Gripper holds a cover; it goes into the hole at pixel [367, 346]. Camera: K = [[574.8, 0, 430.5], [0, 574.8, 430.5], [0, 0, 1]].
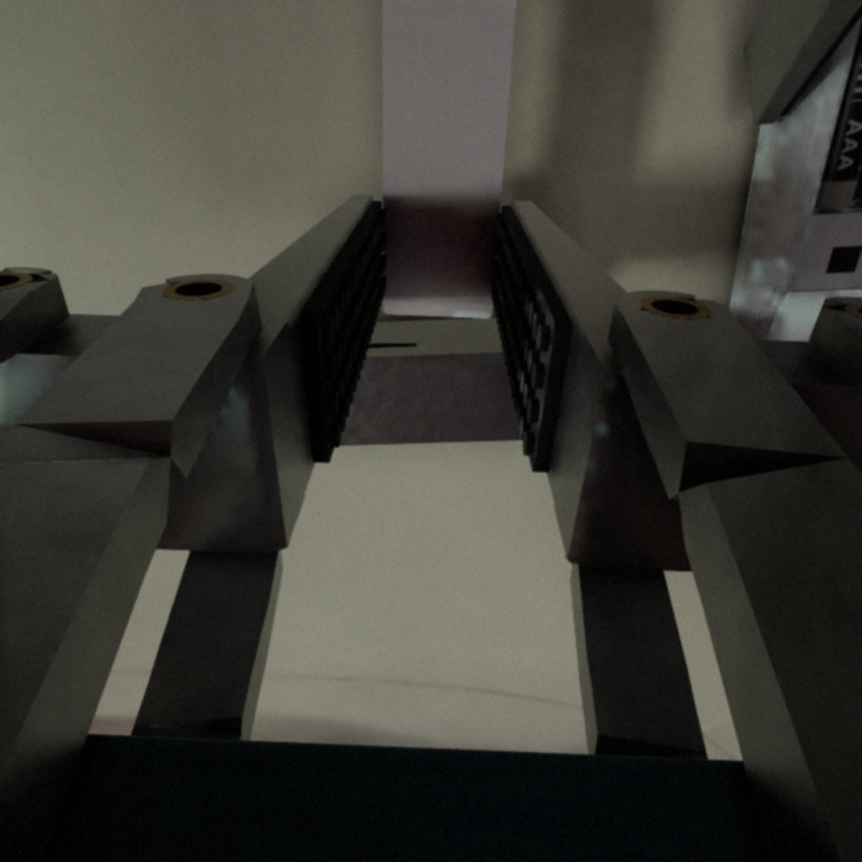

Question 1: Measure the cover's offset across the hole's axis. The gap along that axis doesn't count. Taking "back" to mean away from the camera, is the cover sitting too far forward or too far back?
too far forward
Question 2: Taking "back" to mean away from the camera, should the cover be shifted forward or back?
back
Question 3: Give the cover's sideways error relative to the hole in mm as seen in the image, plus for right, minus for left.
+18.0 mm
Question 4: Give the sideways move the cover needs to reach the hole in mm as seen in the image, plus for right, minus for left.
-18.0 mm
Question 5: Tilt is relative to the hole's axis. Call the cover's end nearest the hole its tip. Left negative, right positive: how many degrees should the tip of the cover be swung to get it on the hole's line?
5°
